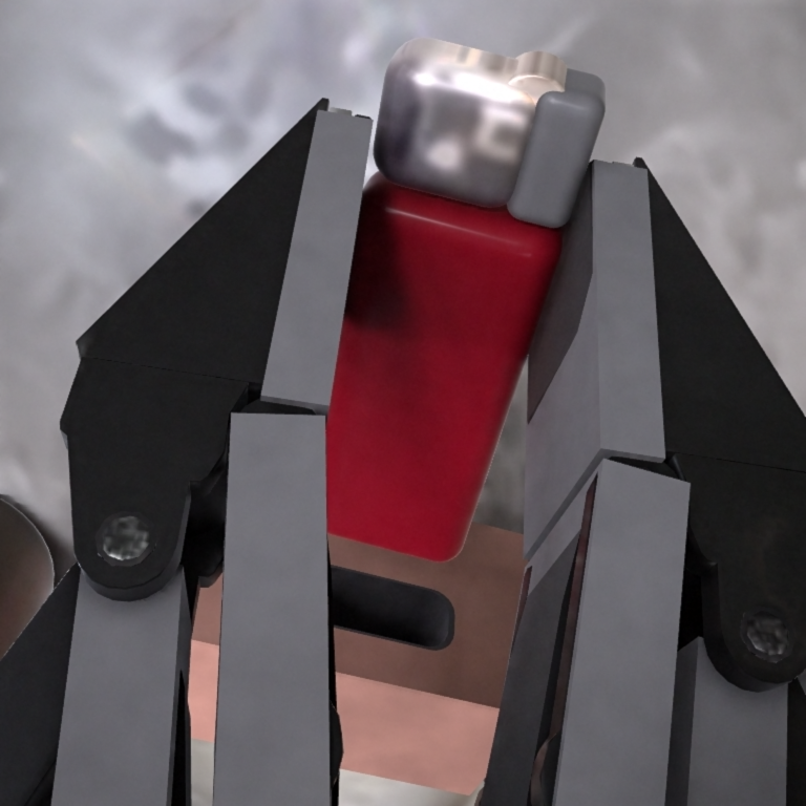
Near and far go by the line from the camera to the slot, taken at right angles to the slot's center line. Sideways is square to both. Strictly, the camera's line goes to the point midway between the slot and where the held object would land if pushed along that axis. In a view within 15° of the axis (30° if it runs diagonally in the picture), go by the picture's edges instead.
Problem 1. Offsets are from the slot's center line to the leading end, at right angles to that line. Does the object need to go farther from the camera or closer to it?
Farther from the camera, by 3.1 mm.
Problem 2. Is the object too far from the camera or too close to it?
Too close to the camera, by 3.1 mm.
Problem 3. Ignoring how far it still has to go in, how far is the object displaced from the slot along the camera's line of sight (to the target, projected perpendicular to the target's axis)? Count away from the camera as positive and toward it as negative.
-3.1 mm
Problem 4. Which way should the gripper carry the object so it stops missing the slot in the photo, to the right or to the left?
It should carry it to the right.
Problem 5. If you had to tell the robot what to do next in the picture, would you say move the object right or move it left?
I'd say move it right.
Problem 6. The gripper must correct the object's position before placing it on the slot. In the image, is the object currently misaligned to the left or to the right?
To the left
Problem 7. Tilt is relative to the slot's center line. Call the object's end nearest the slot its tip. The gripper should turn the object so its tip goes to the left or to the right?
So the tip goes to the left.
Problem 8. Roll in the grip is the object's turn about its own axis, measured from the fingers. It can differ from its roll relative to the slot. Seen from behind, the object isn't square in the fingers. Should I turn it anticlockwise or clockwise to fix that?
anticlockwise
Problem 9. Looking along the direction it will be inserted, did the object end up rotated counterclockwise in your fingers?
No
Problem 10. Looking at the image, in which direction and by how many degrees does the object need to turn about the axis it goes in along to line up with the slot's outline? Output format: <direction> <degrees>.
counterclockwise 7
